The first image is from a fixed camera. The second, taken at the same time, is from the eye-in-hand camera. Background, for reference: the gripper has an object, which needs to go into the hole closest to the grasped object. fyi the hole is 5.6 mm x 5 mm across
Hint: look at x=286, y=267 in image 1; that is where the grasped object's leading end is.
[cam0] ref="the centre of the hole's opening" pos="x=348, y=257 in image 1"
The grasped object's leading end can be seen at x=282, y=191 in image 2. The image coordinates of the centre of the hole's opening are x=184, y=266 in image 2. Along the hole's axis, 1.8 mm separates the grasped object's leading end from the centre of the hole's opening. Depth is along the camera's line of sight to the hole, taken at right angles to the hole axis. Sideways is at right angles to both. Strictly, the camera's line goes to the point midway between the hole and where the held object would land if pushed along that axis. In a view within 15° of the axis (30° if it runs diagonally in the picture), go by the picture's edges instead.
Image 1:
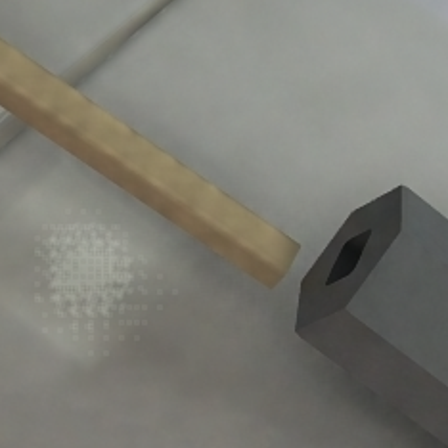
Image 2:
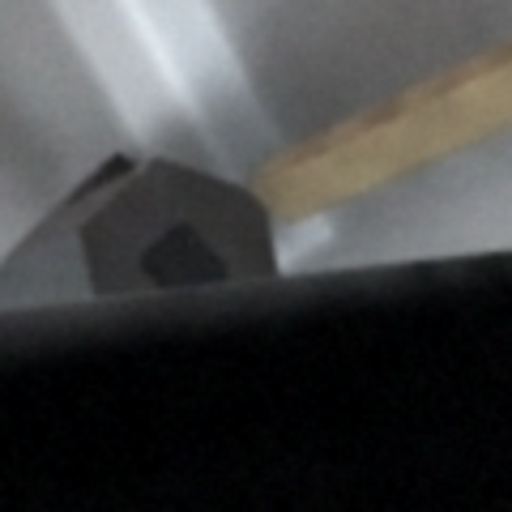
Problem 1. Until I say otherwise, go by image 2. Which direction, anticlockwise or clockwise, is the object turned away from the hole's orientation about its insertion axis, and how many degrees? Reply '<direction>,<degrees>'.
anticlockwise,9

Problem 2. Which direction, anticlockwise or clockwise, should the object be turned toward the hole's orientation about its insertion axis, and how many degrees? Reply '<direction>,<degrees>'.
clockwise,9

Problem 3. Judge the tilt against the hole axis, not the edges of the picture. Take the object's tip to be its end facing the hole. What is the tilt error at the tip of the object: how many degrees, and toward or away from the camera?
9° toward the camera

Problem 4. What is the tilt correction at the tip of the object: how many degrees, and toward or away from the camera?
9° away from the camera

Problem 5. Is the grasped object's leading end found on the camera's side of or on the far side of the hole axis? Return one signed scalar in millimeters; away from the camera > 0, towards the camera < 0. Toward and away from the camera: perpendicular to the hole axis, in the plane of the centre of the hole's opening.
8.9

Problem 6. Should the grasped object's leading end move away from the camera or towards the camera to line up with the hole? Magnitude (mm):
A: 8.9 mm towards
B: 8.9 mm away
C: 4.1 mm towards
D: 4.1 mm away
A
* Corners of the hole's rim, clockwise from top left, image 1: x=344, y=241, x=374, y=226, x=352, y=273, x=323, y=287
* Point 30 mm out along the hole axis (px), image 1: x=88, y=57
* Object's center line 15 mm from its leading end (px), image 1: x=158, y=180
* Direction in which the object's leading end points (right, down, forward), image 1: [0.81, 0.57, 0.13]
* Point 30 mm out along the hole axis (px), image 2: x=339, y=200
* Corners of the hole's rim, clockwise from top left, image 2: x=136, y=260, x=183, y=216, x=232, y=273, x=186, y=317
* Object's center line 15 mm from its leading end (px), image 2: x=386, y=142
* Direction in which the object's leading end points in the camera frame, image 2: [-0.57, 0.25, 0.78]
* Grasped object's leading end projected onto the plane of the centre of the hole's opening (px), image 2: x=273, y=195
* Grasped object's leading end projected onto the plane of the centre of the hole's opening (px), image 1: x=299, y=277

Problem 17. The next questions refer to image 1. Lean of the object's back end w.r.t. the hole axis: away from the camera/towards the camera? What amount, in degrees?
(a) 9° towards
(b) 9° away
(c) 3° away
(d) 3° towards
b

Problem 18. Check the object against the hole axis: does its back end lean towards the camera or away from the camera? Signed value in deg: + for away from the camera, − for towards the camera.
9

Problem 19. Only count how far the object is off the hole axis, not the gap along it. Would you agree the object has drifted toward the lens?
No

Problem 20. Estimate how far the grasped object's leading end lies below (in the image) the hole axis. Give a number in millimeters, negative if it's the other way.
4.3

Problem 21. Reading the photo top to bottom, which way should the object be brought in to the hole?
Toward the top
